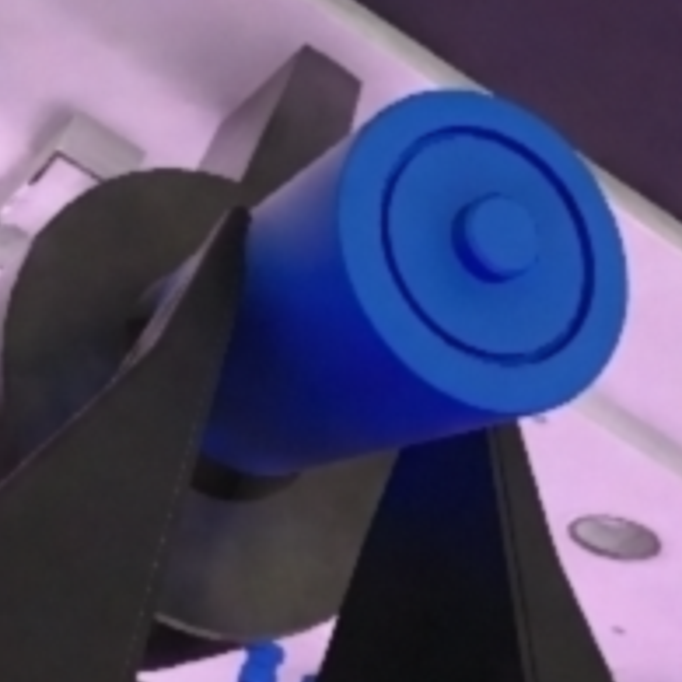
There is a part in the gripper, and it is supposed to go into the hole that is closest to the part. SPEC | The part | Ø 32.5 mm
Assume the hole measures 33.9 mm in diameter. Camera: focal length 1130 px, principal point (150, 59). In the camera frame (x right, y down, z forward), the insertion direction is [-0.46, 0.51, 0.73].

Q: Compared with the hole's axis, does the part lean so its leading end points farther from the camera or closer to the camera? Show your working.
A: If it were straight, the part would be seen about 38° from end-on
It's seen about 26° from end-on
Its tail end leans 38 - 26 = 12° closer to the camera, so its leading end points farther from the camera
Final answer: farther
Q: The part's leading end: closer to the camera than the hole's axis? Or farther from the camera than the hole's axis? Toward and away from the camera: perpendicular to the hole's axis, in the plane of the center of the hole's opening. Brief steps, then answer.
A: Leading end at (258, 353), hole at (225, 378)
Gap along the axis ≈ 7.5 mm
Pushed straight in, it lands at (231, 369)
Its miss has a component of 9.5 px farther from the camera
Scale that way ≈ 5.55 px/mm
Offset = 9.5 / 5.55 = 1.7 mm
Final answer: farther
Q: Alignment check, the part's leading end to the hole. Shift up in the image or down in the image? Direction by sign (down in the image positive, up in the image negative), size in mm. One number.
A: +0.6
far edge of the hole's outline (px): (301, 331)
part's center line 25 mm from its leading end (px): (337, 314)
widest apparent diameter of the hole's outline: 244 px
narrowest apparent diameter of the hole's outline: 191 px
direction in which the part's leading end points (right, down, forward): [-0.31, 0.41, 0.86]
